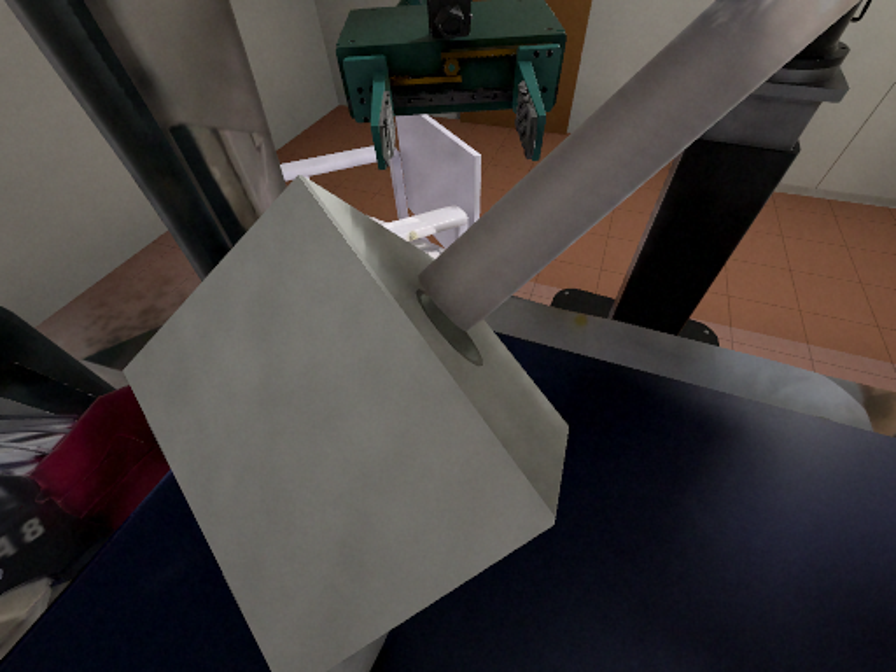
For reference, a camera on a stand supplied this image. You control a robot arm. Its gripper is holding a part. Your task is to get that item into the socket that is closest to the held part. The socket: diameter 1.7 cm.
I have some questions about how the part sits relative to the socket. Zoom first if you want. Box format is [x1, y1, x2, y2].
[340, 20, 740, 420]
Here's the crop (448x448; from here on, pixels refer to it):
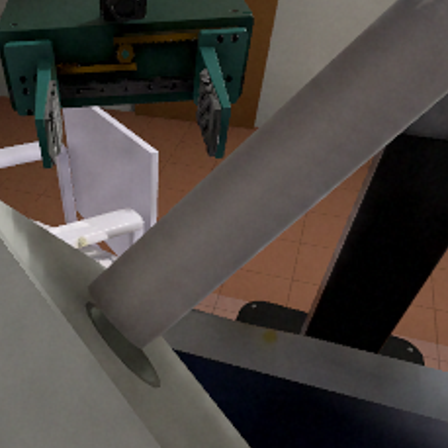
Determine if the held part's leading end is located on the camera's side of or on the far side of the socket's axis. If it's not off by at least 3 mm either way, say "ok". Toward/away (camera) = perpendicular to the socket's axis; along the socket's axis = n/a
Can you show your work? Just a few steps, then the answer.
Leading end at (116, 316), socket at (124, 344)
Gap along the axis ≈ 1.4 mm
Pushed straight in, it lands at (111, 321)
Its miss has a component of 4.8 px away from the camera
Scale that way ≈ 1.12 px/mm
Offset = 4.8 / 1.12 = 4.3 mm
Answer: Far side
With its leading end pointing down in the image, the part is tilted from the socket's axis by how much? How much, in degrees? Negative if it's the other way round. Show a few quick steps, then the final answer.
Leading end at (116, 316)
50 mm back along its center line: (344, 115)
If it were straight, that would be at (346, 114)
The difference has a component of 0.8 px up in the image
At about 6.21 px/mm, that's 0.8 / 6.21 = 0.1 mm
Its back end leans asin(0.1 / 50) = 0° that way
Answer: 0
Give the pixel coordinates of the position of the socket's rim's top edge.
(92, 307)
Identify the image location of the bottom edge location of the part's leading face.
(144, 349)
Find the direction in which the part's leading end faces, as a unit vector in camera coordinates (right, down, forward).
[-0.74, 0.63, 0.22]
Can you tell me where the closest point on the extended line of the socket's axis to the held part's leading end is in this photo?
(130, 338)
